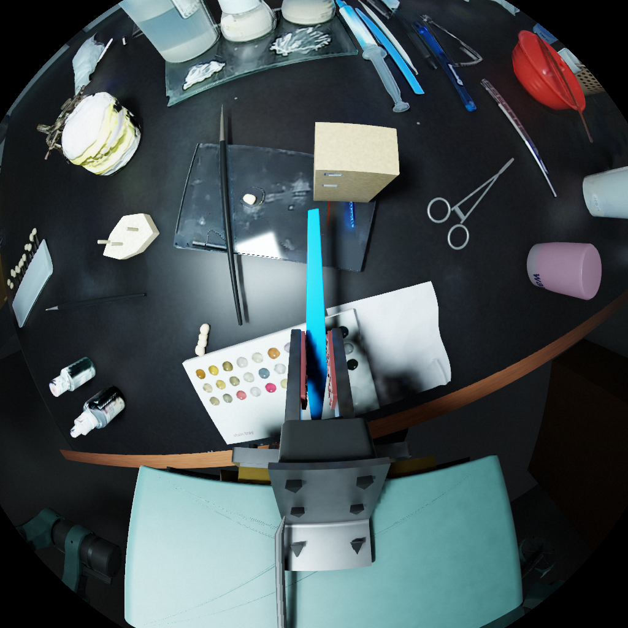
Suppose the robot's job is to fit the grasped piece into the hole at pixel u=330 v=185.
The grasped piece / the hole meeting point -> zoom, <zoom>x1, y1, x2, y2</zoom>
<zoom>270, 160, 370, 260</zoom>
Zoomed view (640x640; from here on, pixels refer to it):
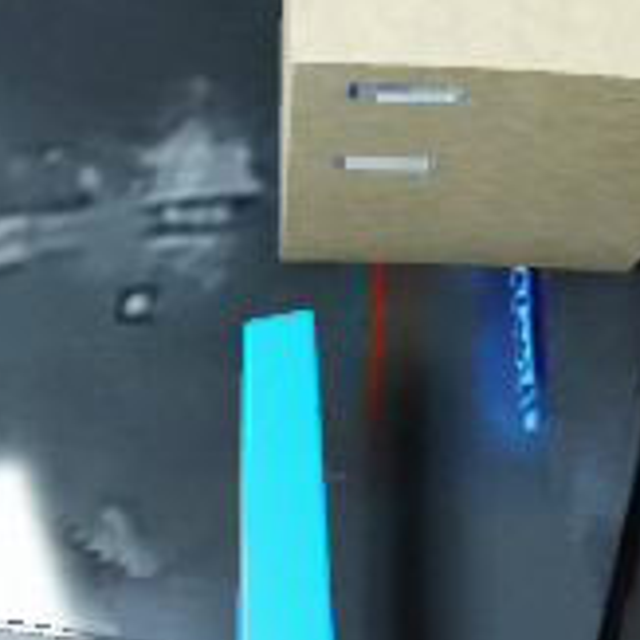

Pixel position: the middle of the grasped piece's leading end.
x=279, y=312

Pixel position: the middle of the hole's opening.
x=385, y=163

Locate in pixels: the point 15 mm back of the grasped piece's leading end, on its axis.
x=282, y=482

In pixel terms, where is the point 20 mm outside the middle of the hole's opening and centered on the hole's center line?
x=386, y=385

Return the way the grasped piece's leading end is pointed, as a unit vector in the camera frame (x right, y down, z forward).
[-0.02, -0.98, -0.22]

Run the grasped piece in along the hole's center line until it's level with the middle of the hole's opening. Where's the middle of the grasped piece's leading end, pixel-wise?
x=279, y=167

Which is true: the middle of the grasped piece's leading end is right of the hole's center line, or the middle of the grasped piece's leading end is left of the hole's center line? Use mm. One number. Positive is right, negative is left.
-9

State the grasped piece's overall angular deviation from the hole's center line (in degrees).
1
